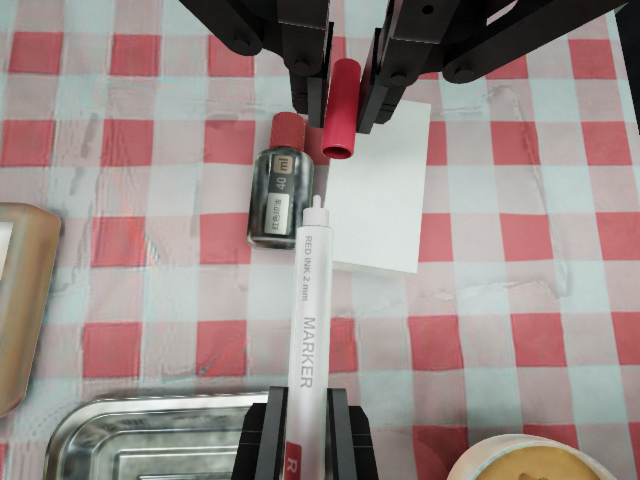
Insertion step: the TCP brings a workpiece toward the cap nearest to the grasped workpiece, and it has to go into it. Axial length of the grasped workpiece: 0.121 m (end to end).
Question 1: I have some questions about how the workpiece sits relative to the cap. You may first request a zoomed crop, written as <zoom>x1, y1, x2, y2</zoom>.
<zoom>240, 50, 460, 270</zoom>
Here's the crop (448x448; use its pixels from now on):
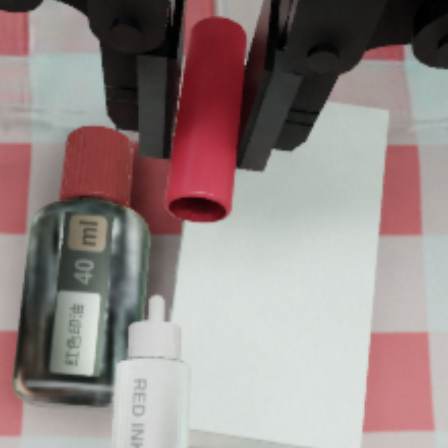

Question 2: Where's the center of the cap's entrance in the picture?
(197, 210)

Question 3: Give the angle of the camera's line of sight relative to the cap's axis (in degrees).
65.6 degrees

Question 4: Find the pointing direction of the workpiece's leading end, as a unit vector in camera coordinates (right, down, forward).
[0.05, -0.98, 0.19]

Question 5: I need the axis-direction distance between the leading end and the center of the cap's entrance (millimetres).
19.1 mm

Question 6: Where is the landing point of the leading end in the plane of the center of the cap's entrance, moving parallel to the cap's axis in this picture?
(168, 206)

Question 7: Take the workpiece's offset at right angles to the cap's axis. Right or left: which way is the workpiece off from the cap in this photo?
It's off to the left.

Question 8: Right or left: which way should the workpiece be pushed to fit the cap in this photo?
It should be pushed to the right.

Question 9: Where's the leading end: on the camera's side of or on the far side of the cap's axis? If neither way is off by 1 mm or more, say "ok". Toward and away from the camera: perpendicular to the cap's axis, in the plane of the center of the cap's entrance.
ok

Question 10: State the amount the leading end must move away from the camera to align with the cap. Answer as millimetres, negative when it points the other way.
+0.1

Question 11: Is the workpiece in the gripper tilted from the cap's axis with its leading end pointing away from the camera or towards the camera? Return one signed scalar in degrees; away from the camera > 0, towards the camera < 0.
+1.0

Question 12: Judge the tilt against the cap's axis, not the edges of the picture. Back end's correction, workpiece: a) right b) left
b

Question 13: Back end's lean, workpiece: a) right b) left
a
